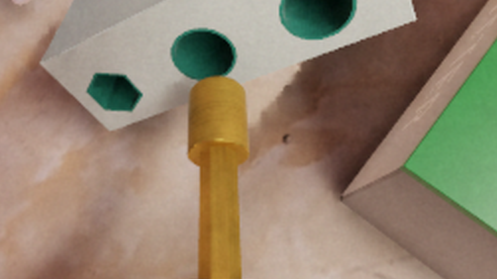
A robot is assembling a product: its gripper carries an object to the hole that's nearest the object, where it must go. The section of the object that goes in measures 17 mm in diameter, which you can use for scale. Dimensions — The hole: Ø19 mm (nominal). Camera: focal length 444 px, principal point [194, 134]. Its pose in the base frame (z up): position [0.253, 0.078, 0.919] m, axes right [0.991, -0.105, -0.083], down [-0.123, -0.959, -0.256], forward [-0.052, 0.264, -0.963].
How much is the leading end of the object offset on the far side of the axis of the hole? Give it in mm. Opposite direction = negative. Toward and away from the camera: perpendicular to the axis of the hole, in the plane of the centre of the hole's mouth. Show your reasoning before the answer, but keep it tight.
Leading end at [217, 90], hole at [203, 56]
Gap along the axis ≈ 14.3 mm
Pushed straight in, it lands at [220, 60]
Its miss has a component of 2.1 px further from the camera
Scale that way ≈ 2.48 px/mm
Offset = 2.1 / 2.48 = 0.8 mm
=> 0.8
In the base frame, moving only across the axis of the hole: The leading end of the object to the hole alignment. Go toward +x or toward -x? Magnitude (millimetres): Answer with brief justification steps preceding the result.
Move to the right ≈ -5.6 mm, along [0.97, -0.24, -0.10]
Move further from the camera ≈ -0.8 mm, along [-0.20, -0.42, -0.89]
x: -5.6 × 0.97 + -0.8 × -0.2 = -5.3 mm
=> 5.3 mm -x
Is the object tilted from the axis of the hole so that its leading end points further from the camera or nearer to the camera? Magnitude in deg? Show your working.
Leading end at [217, 90]
50 mm back along its center line: [219, 258]
If it were straight, that would be at [199, 242]
The difference has a component of 17.6 px further from the camera
At about 2.01 px/mm, that's 17.6 / 2.01 = 8.8 mm
Its rear end leans asin(8.8 / 50) = 10° that way, so its leading end points nearer to the camera
=> 10° nearer
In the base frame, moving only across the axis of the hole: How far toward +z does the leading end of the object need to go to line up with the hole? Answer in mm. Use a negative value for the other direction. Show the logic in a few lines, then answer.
Move to the right ≈ -5.6 mm, along [0.97, -0.24, -0.10]
Move further from the camera ≈ -0.8 mm, along [-0.20, -0.42, -0.89]
z: -5.6 × -0.1 + -0.8 × -0.89 = 1.3 mm
=> 1.3
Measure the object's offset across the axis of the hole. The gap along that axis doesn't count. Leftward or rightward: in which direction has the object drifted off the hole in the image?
Rightward
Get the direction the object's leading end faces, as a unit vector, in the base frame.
[0.09, 0.96, -0.28]
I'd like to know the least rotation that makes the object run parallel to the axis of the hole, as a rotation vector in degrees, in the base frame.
[-11, 0, -5]
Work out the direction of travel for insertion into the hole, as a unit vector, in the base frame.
[0.17, 0.88, -0.45]
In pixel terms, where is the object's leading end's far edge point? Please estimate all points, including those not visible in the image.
[214, 106]
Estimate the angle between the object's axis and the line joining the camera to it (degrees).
54
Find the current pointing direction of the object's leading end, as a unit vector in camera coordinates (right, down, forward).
[0.02, -0.86, 0.51]
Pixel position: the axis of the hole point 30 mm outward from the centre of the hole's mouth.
[192, 125]
